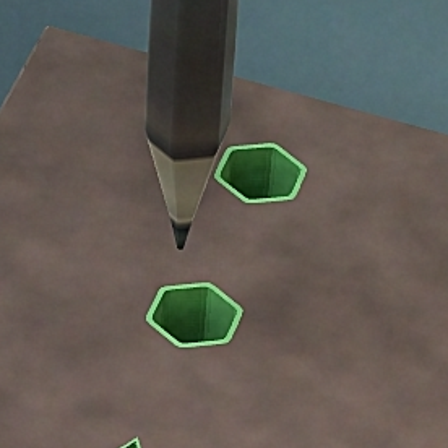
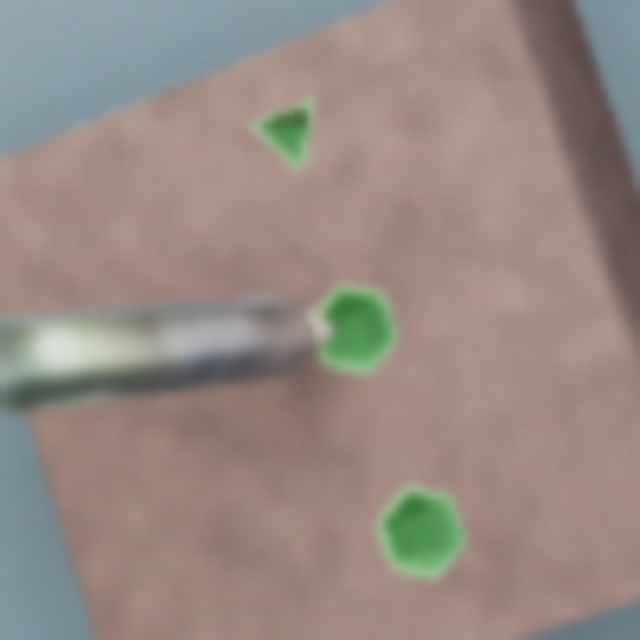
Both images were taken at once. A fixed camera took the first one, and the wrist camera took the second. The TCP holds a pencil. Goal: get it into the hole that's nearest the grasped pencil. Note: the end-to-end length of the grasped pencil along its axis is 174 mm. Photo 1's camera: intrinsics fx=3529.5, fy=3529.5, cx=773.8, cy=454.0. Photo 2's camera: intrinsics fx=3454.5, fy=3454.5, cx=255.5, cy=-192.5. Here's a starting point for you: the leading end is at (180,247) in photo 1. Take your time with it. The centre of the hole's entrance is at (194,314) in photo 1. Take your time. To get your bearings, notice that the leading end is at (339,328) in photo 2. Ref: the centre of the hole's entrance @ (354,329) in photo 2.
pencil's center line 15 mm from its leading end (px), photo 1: (187,124)
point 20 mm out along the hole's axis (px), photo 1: (206,154)
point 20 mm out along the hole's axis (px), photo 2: (269,339)
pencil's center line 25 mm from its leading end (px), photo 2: (228,340)
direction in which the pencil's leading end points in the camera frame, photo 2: [0.40, 0.10, 0.91]
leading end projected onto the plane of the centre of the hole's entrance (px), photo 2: (371,324)
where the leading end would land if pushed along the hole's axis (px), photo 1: (176,308)
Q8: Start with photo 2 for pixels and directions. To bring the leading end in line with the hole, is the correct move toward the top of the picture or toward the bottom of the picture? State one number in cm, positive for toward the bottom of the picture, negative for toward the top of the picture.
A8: 0.0
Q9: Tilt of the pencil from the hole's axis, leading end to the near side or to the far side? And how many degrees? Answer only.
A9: 0°
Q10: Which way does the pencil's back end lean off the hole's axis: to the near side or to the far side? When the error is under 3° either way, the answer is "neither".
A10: neither
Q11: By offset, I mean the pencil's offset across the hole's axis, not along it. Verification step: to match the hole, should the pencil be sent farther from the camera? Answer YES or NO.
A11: YES
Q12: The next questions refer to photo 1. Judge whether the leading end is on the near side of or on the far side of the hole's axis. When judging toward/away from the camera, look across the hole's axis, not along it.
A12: far side
